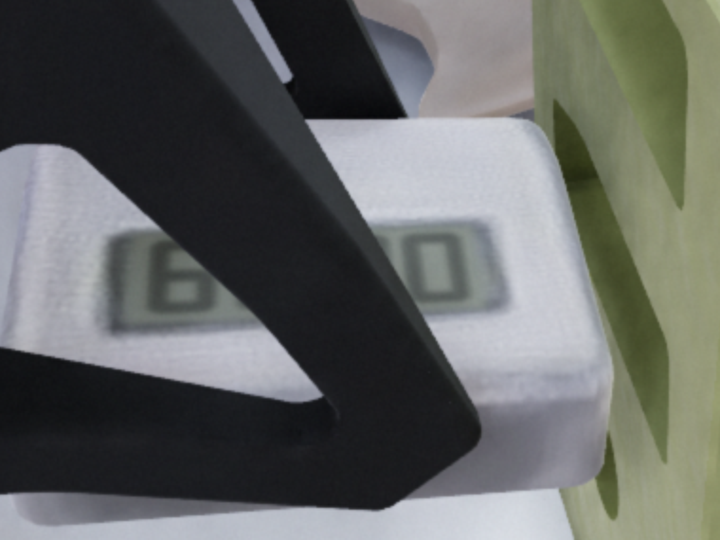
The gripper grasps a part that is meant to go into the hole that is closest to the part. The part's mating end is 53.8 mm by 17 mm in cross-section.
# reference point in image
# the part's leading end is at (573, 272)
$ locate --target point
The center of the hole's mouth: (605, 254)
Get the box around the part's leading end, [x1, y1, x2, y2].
[537, 123, 618, 468]

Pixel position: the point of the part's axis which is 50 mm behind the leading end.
(119, 291)

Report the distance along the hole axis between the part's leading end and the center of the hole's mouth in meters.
0.0043 m

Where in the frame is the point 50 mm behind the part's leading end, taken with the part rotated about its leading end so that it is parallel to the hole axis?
(125, 342)

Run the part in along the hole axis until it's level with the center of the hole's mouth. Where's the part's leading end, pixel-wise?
(609, 266)

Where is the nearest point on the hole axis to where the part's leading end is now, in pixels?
(569, 259)

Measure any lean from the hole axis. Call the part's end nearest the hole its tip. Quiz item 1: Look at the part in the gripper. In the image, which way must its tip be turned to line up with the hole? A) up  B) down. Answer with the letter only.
A

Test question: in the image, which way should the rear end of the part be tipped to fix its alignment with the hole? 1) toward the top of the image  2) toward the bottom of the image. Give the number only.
2
